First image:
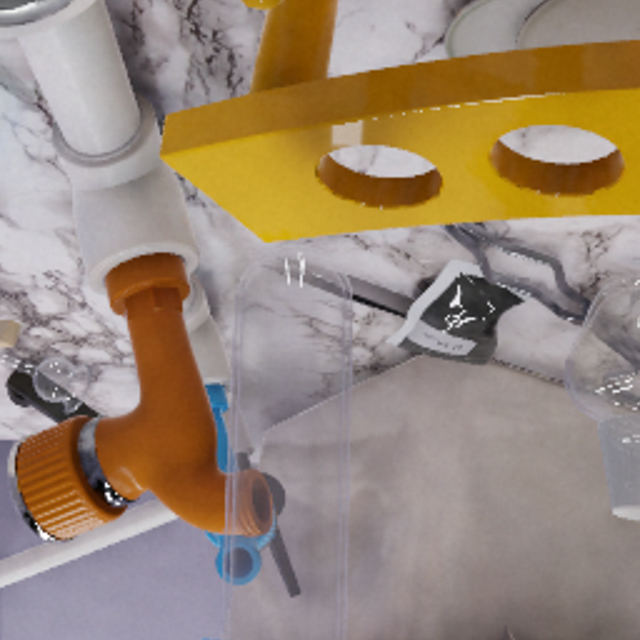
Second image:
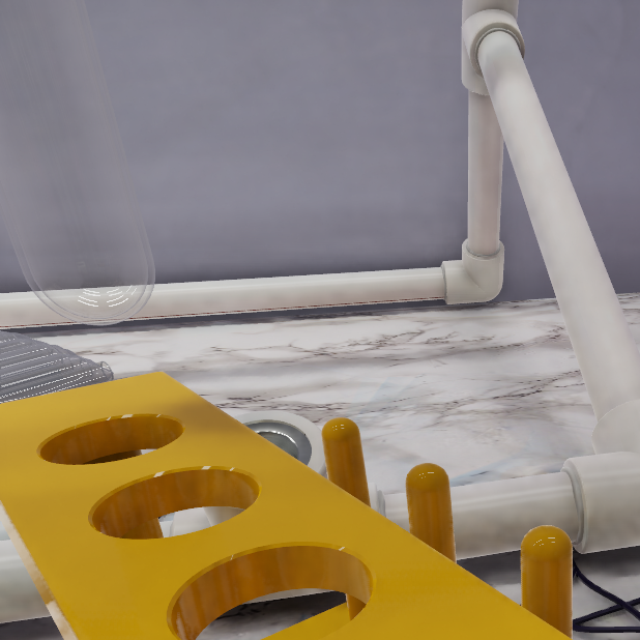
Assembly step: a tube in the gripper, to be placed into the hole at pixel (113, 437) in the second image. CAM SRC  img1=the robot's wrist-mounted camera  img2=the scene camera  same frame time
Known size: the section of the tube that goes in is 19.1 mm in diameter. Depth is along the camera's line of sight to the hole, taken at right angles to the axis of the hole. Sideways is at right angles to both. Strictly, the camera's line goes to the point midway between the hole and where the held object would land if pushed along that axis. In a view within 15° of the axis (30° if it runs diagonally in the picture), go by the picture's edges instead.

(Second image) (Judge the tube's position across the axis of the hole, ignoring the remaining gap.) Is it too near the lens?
No
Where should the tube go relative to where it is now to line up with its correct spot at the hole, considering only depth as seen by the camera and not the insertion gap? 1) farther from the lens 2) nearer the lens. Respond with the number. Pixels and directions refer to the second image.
2
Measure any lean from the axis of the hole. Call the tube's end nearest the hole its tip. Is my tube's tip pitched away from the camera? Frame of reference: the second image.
Yes.
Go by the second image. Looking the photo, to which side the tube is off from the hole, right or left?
Right
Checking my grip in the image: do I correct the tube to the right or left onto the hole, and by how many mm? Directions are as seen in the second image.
Left, 4.4 mm
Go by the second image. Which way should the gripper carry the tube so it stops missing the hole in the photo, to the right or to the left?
It should carry it to the left.
